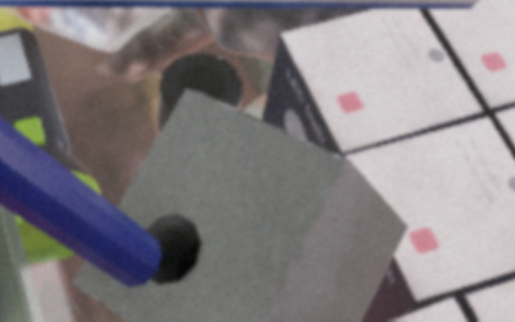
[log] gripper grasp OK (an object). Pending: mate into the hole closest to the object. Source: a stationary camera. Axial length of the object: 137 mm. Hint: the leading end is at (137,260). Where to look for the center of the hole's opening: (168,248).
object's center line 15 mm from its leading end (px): (79,218)
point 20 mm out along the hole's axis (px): (107,209)
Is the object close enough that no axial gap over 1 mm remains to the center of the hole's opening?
no
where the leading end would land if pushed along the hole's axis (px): (187,289)
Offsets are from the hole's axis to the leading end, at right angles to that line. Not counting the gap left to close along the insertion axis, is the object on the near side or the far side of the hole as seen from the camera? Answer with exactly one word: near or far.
near
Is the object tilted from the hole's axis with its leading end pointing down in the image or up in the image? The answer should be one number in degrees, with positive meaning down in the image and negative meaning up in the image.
3
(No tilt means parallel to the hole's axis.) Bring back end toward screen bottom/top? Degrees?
Toward screen bottom, 3°
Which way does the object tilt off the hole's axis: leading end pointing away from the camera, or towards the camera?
towards
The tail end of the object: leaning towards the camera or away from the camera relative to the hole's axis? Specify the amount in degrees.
6° away
